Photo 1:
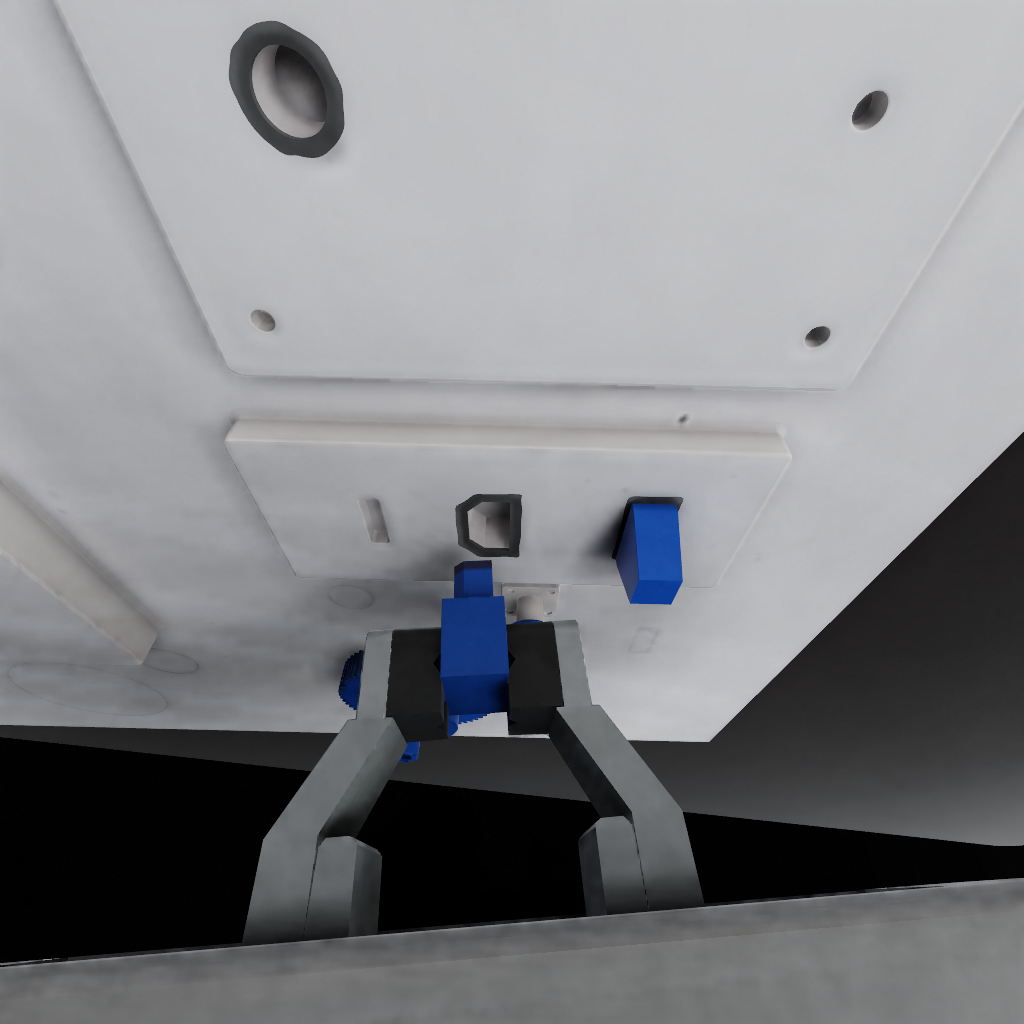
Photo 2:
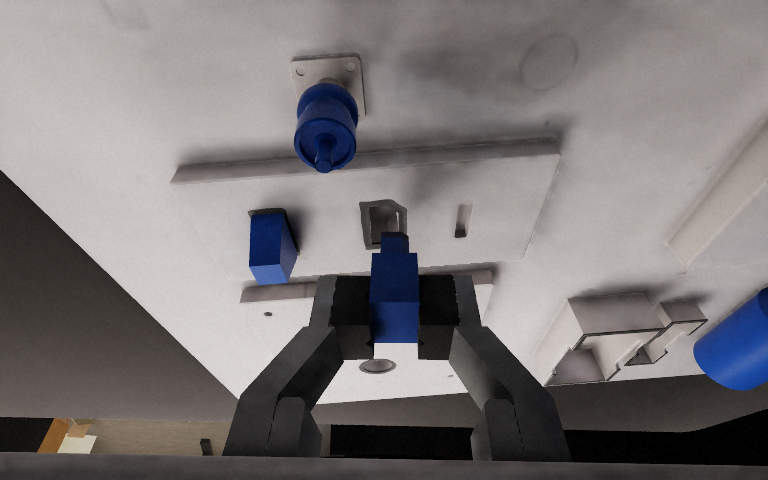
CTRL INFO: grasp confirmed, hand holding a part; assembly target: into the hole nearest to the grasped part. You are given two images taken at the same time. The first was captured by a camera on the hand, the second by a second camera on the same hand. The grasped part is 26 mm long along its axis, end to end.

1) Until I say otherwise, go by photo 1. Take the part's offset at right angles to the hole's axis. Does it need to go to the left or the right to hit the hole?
right

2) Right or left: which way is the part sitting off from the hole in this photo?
left

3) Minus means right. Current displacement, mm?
3 mm

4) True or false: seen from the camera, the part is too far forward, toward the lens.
False

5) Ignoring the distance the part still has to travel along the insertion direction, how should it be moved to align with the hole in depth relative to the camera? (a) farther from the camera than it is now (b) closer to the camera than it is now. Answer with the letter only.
b

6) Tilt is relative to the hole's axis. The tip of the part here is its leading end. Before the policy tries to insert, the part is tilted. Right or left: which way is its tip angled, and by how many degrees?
Left, 4.9 degrees

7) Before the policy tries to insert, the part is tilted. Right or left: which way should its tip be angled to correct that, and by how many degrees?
Right, 4.9 degrees

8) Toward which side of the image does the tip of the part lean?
Left
